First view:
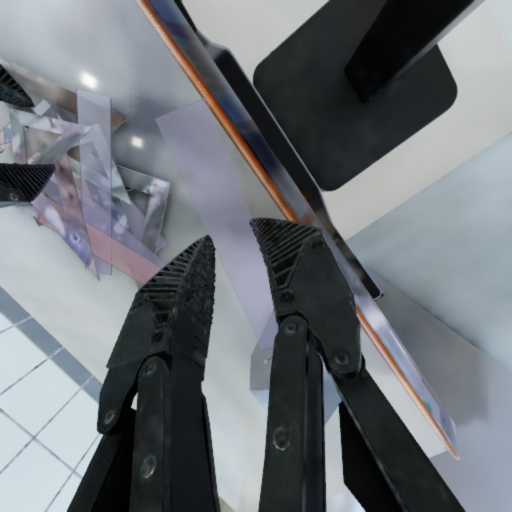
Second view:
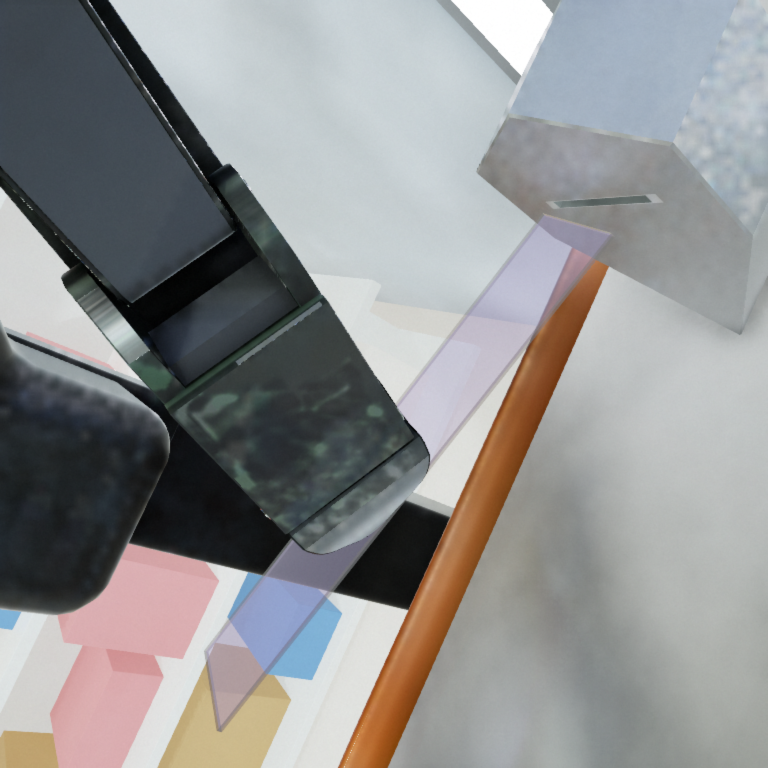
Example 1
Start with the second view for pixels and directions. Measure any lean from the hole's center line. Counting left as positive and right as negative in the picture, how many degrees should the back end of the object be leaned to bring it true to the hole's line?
-14°

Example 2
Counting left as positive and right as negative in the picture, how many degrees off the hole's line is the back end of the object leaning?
14°

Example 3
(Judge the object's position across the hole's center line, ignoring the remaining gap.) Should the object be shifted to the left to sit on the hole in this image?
No

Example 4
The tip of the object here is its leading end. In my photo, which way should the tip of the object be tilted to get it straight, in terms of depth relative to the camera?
Away from the camera
